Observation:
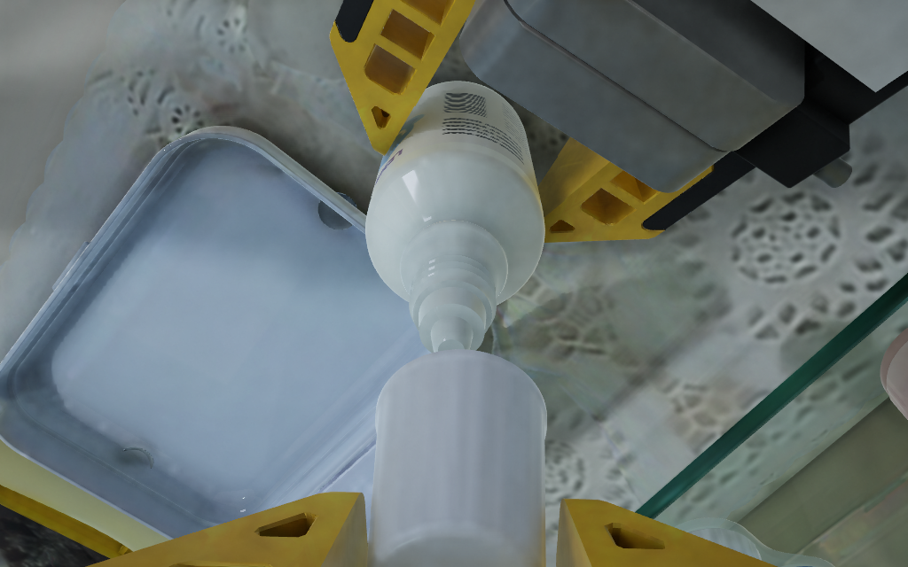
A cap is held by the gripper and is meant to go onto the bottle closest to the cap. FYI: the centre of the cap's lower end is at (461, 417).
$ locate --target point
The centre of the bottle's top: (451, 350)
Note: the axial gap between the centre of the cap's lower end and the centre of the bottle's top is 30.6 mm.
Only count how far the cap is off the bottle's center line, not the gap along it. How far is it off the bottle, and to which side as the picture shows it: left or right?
2 mm to the right
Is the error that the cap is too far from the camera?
No
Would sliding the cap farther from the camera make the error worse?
No
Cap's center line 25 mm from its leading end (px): (456, 556)
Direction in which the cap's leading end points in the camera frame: [0.03, -0.49, 0.87]
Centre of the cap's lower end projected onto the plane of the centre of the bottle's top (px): (464, 310)
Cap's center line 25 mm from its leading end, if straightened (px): (457, 553)
